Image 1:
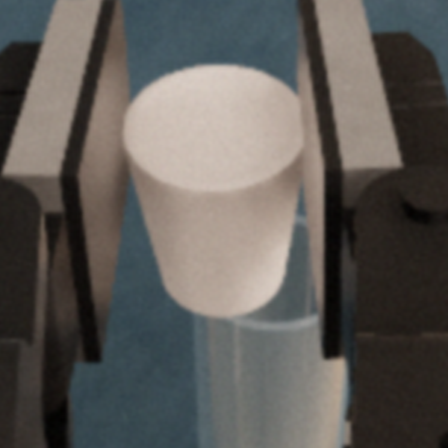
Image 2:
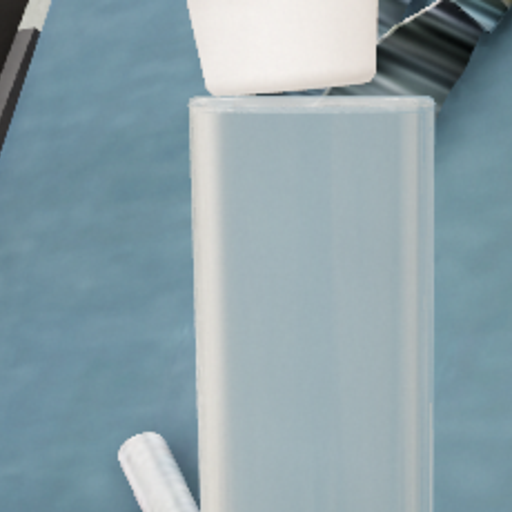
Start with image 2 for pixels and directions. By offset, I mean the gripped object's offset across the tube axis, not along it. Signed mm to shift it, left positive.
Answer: -2 mm

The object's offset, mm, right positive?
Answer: -2 mm

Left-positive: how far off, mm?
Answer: 2 mm

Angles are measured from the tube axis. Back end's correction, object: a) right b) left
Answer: a

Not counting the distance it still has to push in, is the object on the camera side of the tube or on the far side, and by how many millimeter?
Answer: On the far side, 6 mm.

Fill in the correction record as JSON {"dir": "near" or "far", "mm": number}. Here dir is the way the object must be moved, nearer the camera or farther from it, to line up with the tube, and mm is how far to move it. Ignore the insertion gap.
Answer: {"dir": "near", "mm": 6}

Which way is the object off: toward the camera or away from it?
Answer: Away from the camera, 6 mm.
